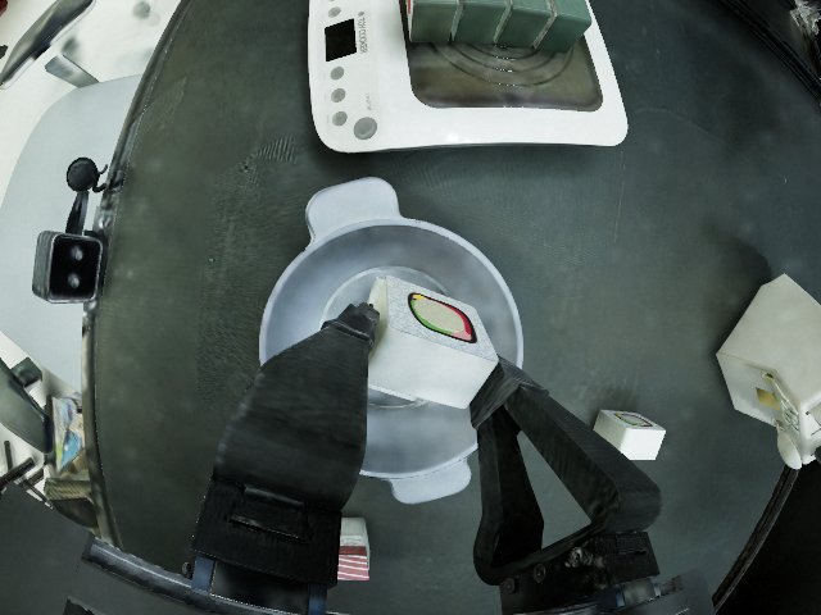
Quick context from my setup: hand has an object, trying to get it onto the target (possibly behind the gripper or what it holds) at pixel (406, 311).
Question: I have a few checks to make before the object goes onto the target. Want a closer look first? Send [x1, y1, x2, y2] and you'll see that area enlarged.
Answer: [300, 260, 500, 460]
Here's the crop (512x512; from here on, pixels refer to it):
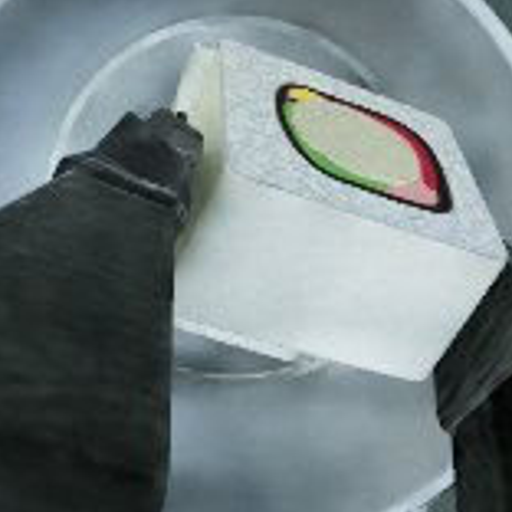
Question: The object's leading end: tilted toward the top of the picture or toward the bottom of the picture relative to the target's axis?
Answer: Up
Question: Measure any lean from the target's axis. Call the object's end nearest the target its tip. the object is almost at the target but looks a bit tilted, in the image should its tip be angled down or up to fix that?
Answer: its tip should be angled down.
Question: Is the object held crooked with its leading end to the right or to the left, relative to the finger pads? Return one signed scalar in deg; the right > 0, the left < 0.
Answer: -1
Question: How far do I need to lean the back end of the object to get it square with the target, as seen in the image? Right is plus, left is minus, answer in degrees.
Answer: -2°
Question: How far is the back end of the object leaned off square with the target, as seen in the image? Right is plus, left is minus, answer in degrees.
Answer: 2°
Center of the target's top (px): [272, 131]
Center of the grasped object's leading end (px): [273, 137]
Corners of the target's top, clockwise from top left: [194, 43], [386, 104], [349, 217], [158, 159]
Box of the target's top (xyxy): [158, 43, 386, 217]
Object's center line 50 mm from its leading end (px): [304, 334]
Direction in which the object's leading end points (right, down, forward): [-0.09, -0.48, 0.87]
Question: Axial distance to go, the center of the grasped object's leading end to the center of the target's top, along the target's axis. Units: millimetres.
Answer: Hard to tell when looking along the axis: about 1 to 19 mm. A look from the side would settle it.
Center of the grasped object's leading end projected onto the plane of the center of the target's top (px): [272, 132]
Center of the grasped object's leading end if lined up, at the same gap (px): [274, 136]
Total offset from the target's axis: 0.2 mm
